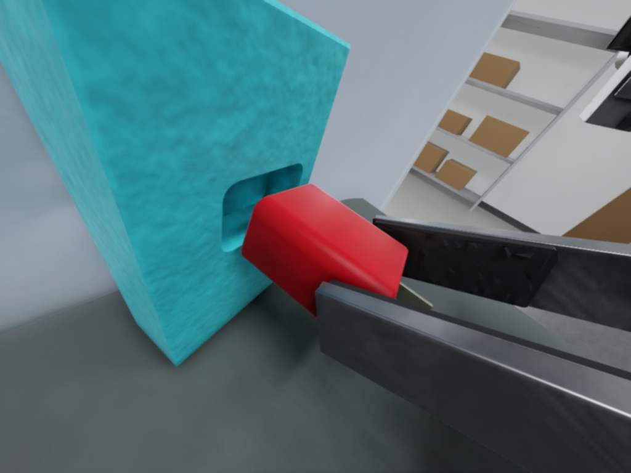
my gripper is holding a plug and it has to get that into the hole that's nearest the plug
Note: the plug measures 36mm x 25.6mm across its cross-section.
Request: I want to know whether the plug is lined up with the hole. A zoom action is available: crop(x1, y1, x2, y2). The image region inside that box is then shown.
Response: crop(150, 40, 480, 370)
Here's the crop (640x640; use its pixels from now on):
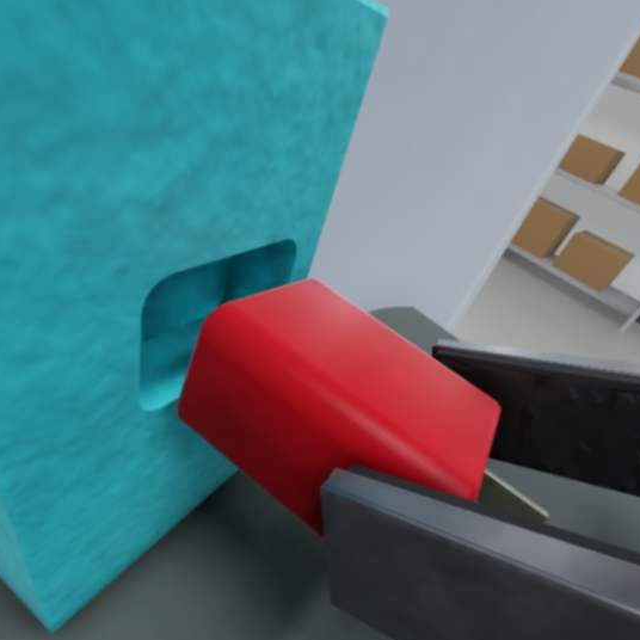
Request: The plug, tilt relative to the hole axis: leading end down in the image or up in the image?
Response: Up
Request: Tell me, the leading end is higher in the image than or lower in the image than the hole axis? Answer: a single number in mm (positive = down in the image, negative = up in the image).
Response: 0.4
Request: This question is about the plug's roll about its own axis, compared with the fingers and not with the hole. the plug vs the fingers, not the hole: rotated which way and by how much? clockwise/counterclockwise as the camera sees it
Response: clockwise, 7°
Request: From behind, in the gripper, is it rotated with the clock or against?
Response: with
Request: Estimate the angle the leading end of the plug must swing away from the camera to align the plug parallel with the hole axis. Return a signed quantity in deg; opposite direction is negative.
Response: 3
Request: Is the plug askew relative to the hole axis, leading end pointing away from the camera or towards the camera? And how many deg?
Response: 3° towards
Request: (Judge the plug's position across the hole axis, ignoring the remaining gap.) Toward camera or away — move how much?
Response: 4.4 mm toward the camera.
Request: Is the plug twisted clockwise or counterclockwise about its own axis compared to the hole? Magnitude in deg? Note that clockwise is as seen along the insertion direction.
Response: 7° clockwise
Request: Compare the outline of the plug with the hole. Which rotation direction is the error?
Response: Clockwise
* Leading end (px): [249, 339]
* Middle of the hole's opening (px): [226, 321]
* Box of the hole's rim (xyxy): [138, 234, 302, 421]
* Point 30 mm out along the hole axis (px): [356, 410]
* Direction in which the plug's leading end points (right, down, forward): [-0.79, -0.59, 0.20]
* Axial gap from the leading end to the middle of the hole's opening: 4.1 mm
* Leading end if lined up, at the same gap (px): [242, 332]
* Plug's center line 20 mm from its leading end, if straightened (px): [331, 396]
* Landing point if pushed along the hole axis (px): [234, 329]
